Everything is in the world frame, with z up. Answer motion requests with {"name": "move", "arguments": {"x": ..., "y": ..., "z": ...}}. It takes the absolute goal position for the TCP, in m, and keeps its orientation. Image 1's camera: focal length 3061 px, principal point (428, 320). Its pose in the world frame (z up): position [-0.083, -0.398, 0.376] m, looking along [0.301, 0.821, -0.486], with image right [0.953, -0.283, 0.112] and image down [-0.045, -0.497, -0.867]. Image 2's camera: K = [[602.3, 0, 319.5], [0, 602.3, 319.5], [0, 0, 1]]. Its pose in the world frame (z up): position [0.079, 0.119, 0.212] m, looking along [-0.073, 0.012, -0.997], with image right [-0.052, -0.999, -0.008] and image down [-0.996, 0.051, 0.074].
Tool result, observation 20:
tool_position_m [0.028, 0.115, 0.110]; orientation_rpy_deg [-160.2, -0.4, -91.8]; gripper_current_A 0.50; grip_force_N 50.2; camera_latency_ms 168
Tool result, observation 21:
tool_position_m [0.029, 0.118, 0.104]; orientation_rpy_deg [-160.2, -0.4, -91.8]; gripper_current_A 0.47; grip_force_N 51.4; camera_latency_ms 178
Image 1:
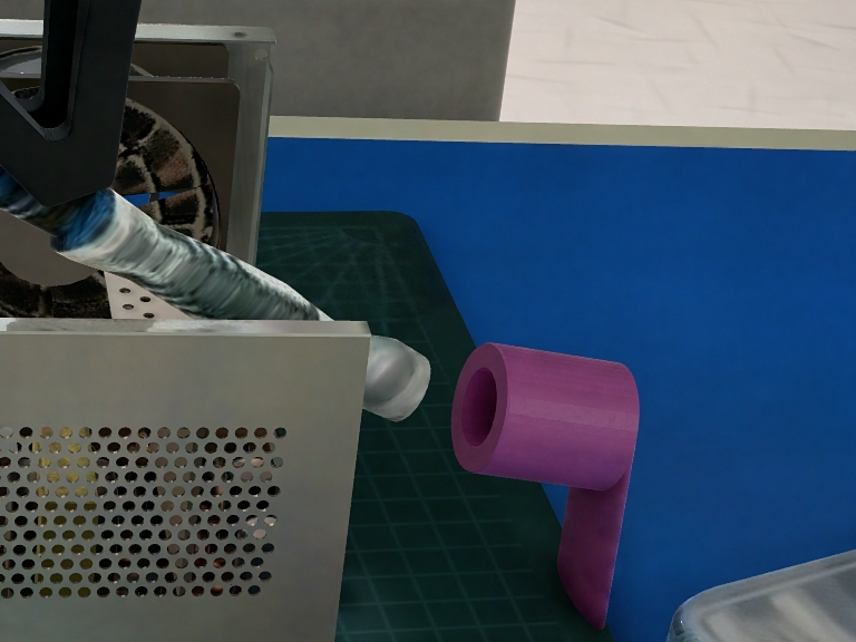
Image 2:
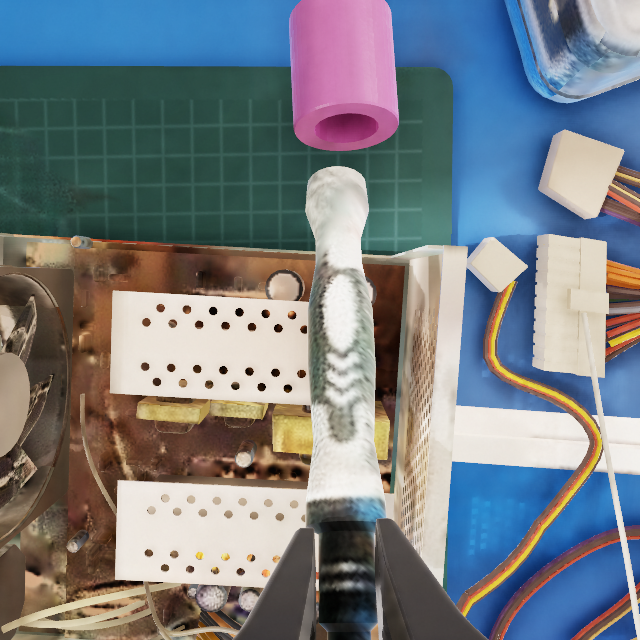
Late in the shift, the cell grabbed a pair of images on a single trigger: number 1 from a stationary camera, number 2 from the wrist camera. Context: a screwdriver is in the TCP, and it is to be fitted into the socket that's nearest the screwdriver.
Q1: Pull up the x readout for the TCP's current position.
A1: 0.029 m

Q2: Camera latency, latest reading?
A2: 178 ms
